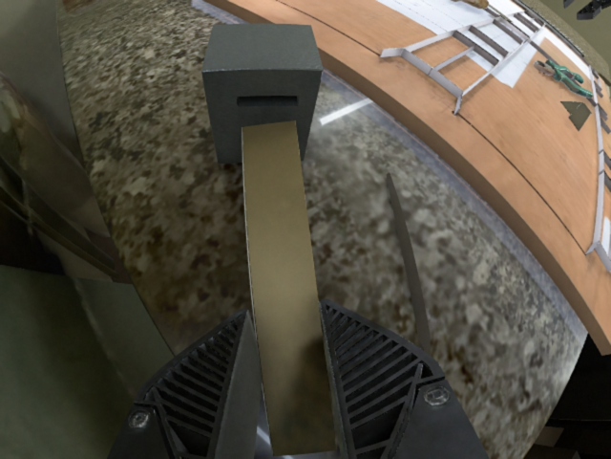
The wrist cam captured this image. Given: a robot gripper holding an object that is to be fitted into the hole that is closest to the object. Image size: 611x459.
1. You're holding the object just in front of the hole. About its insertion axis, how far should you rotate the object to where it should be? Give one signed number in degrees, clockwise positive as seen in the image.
+8.1°
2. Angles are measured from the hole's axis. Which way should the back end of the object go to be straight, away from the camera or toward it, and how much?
Toward the camera, 6.9 degrees.
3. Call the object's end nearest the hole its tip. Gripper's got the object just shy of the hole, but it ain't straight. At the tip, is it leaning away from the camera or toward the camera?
Toward
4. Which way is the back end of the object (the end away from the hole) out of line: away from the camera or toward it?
Away from the camera
